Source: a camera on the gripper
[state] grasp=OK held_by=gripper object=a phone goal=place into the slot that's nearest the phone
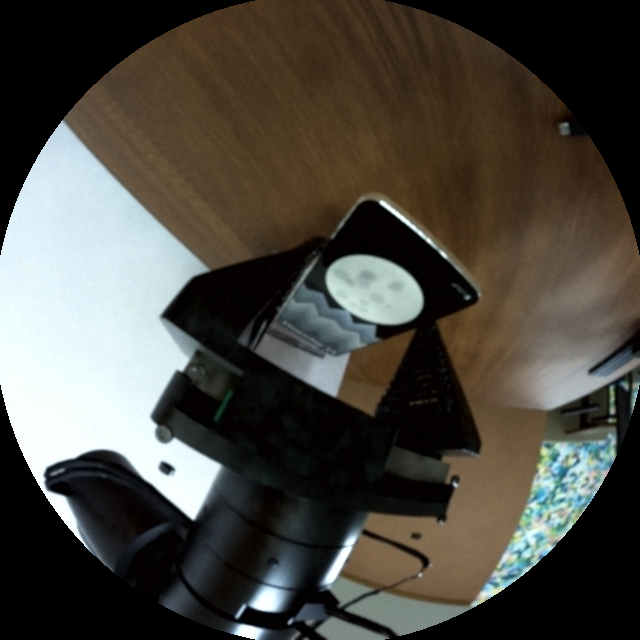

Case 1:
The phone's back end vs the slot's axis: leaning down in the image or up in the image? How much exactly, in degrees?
2° up
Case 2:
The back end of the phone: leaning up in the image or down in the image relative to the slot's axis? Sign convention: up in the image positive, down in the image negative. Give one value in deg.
+2
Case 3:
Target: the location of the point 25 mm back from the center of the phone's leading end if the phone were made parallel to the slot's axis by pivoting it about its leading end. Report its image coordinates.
(314,332)
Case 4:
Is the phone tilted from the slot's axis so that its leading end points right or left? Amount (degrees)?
2° left
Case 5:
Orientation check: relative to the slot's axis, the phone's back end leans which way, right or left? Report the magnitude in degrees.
2° right
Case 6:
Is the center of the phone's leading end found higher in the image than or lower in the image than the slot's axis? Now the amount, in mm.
1.2 mm higher
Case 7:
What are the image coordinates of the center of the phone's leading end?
(306,337)
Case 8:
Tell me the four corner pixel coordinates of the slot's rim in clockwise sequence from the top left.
(268,326), (326,352), (323,359), (265,333)
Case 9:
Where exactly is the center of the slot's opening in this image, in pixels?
(296,343)
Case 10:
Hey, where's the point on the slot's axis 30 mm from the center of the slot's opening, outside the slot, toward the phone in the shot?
(303,338)
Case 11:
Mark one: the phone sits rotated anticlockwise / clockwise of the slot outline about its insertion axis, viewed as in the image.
clockwise
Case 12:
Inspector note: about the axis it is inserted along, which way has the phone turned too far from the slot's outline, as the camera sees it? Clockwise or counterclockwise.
clockwise
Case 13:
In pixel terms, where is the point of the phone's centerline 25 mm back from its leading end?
(315,331)
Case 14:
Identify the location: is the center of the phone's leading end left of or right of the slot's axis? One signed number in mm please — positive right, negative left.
+2.3
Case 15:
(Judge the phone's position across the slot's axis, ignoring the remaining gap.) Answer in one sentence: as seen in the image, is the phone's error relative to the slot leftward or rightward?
Its error is rightward.
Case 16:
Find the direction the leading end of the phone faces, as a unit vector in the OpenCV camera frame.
[-0.37, 0.29, 0.88]
